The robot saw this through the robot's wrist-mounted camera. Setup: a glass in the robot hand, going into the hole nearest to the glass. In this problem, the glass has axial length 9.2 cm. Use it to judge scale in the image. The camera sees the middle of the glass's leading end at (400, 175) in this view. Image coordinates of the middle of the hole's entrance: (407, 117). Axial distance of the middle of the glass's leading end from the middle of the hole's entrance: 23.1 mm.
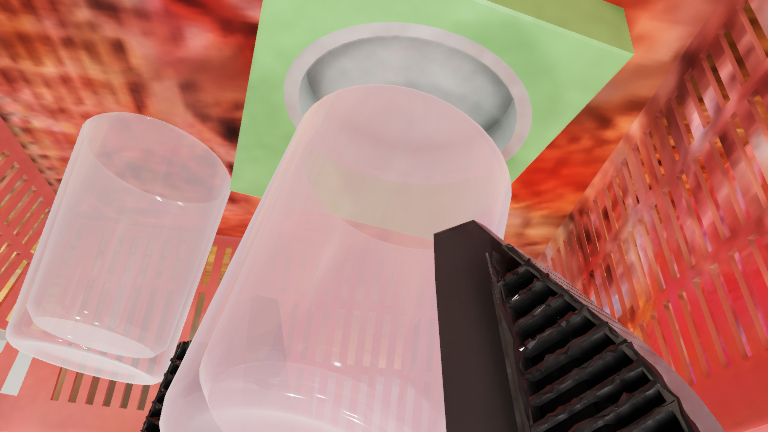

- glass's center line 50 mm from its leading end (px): (358, 305)
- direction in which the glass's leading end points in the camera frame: [0.22, -0.64, 0.74]
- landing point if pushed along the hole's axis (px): (405, 117)

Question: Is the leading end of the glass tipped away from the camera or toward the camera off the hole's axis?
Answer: away

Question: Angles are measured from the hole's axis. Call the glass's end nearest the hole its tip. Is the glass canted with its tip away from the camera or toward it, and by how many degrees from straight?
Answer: Tip away from the camera, 16°

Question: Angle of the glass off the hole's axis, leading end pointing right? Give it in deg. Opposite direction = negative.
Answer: +8
